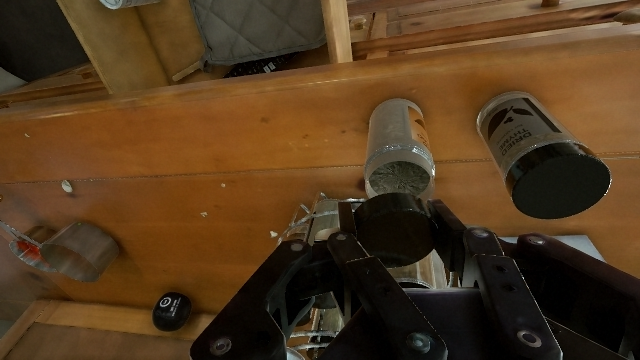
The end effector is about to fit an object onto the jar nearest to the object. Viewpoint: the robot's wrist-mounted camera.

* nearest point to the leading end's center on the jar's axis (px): [400, 217]
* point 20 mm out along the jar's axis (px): [400, 210]
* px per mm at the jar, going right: 1.7
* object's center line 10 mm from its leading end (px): [393, 237]
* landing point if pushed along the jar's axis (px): [390, 193]
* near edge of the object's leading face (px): [389, 192]
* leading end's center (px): [390, 223]
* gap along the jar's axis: 26.0 mm
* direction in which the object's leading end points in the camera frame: [0.01, -0.59, 0.81]
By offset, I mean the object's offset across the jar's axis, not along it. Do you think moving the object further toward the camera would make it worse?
No
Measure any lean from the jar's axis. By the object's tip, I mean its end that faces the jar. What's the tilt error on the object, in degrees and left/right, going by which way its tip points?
10° left
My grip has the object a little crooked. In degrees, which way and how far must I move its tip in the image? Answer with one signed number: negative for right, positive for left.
-10°
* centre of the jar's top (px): [399, 187]
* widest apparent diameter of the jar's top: 70 px
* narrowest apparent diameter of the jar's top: 53 px
